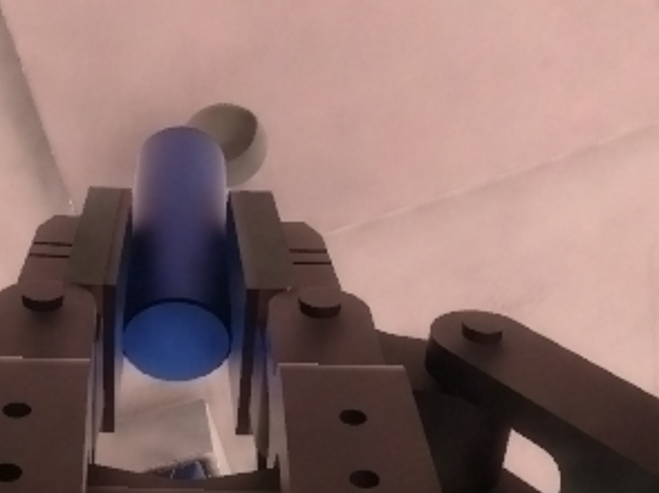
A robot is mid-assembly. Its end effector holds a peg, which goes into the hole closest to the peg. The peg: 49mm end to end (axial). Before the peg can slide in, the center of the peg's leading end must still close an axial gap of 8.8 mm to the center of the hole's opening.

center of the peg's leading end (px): [180, 163]
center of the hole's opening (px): [223, 146]
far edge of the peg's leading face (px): [192, 198]
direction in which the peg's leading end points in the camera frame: [0.03, -0.46, 0.89]
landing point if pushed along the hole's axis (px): [177, 147]

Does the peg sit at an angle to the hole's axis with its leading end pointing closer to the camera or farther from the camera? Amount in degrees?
9° closer

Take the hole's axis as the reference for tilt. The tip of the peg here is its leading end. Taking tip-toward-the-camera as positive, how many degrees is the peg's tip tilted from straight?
9 degrees

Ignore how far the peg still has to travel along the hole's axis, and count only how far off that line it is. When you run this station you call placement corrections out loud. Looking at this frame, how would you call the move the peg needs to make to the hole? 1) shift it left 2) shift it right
2

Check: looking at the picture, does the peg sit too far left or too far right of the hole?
Too far left

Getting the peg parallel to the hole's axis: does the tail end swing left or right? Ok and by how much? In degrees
7° right

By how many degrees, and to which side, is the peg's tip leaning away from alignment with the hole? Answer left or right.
7 degrees, right
